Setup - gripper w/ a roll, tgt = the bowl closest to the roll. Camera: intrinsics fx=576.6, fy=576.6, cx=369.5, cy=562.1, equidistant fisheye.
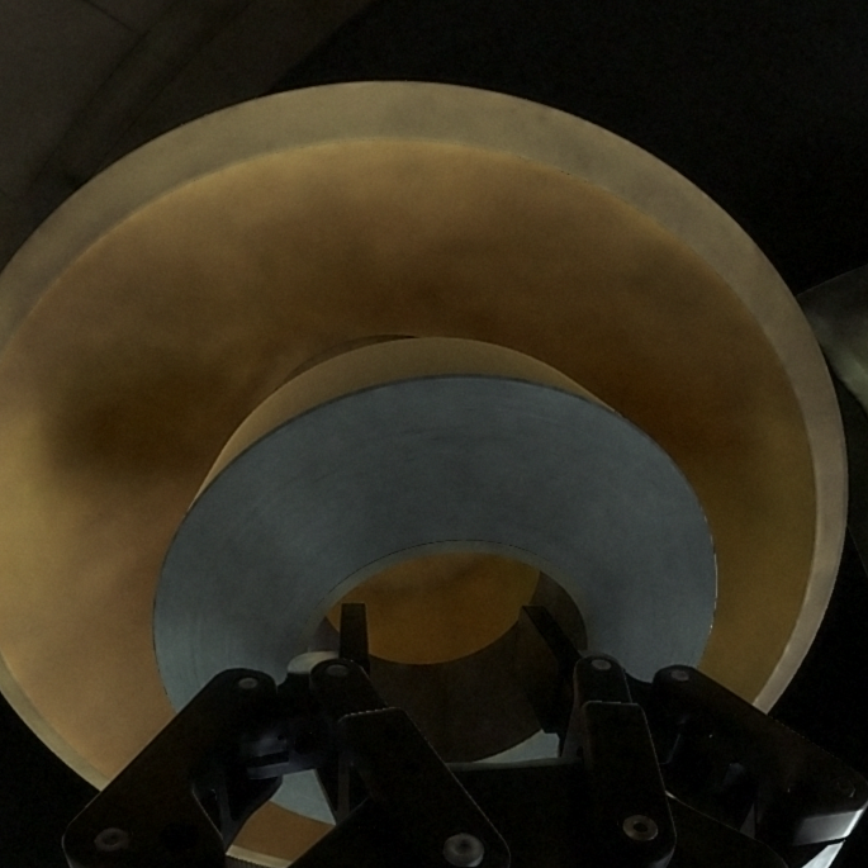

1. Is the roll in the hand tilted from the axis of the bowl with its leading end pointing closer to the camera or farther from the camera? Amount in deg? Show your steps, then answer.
If it were straight, the roll would be seen about 33° from end-on
It's seen about 33° from end-on
Its tail end leans 33 - 33 = 0°
Answer: 0°
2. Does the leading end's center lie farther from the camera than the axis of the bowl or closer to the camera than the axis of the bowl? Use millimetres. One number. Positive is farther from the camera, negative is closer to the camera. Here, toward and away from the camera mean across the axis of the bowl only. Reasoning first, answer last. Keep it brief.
Leading end at x=429, y=577, bowl at x=395, y=592
Gap along the axis ≈ 13.4 mm
Pushed straight in, it lands at x=429, y=556
Its miss has a component of 36.4 px closer to the camera
Scale that way ≈ 2.35 px/mm
Offset = 36.4 / 2.35 = 15.5 mm
Answer: -15.5
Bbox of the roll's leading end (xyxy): [194, 338, 648, 736]
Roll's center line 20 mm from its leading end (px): x=436, y=613
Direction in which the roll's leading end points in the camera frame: [-0.03, -0.52, 0.86]
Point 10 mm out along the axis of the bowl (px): x=393, y=608
